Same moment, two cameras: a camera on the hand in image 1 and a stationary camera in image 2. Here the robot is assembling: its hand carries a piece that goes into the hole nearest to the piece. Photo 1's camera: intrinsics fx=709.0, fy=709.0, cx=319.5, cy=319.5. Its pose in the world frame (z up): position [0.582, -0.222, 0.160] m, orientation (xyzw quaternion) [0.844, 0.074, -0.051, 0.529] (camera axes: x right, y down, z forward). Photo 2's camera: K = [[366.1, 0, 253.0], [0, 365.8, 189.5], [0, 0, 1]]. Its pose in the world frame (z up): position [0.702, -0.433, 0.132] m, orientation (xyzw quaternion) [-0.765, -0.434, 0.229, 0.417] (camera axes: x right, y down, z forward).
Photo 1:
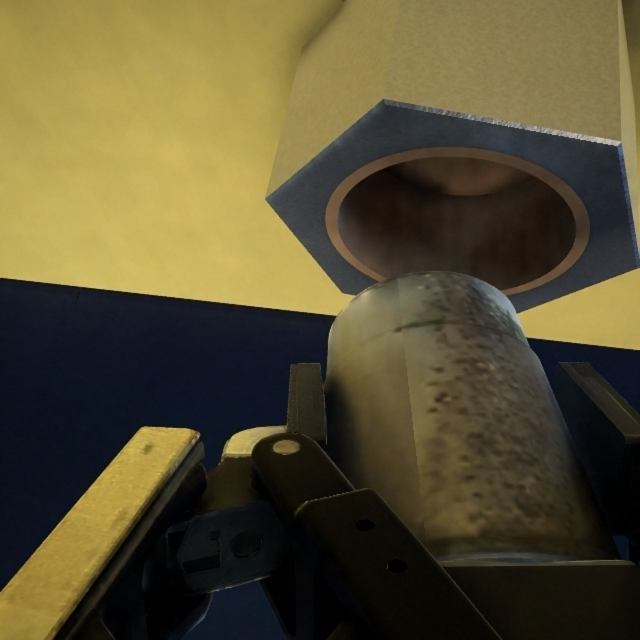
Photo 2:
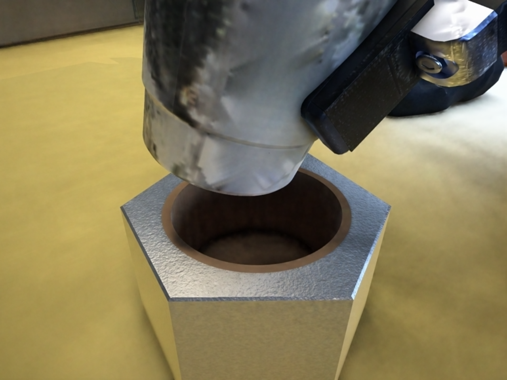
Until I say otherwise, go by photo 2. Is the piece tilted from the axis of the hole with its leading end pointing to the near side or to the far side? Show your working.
If it were straight, the piece would be seen about 63° from end-on
It's seen about 61° from end-on
Its rear end leans 63 - 61 = 2° to the near side, so its leading end points to the far side
So: far side
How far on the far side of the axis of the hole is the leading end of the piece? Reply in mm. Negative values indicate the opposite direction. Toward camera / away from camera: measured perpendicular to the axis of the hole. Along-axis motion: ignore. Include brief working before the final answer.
Photo 2: leading end at (221, 151), hole at (256, 205)
Photo 1: leading end at (421, 332), hole at (452, 235)
Let g be the gap along the axis, d the offset away from photo 2's camera, and s the offset to the right in photo 2
s ≈ -12.0 mm
In photo 2 it looks 16.9 mm out along the axis: 0.81 g + 0.58 d + 0.03 s = 16.9
In photo 1 it looks 25.4 mm out along the axis: 0.83 g - 0.36 d - 0.43 s = 25.4
Solving: g = 23.2 mm, d = -2.7 mm
So: -2.7
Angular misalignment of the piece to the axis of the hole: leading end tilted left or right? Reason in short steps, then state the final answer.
Leading end at (221, 151)
30 mm back along its center line: (249, 60)
If it were straight, that would be at (217, 54)
The difference has a component of 31.9 px right
At about 3.63 px/mm, that's 31.9 / 3.63 = 8.8 mm
Its rear end leans asin(8.8 / 30) = 17° that way, so its leading end points left
So: left
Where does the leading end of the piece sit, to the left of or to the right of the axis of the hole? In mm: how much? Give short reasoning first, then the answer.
Leading end at (221, 151), hole at (256, 205)
Gap along the axis ≈ 23.2 mm
Pushed straight in, it lands at (223, 210)
Its miss has a component of 33.3 px left
Scale that way ≈ 2.79 px/mm
Offset = 33.3 / 2.79 = 11.9 mm
So: left, 11.9 mm
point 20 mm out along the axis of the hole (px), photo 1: (445, 302)
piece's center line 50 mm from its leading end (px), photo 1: (448, 514)
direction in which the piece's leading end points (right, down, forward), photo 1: [-0.02, -0.77, 0.64]
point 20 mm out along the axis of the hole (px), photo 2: (257, 156)
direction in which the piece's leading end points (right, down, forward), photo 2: [-0.30, 0.79, 0.54]
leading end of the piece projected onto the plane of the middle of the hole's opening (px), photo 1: (429, 256)
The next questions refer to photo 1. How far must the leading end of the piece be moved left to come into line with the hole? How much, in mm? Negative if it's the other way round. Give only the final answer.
-5.2
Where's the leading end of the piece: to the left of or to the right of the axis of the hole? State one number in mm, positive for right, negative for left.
-5.2
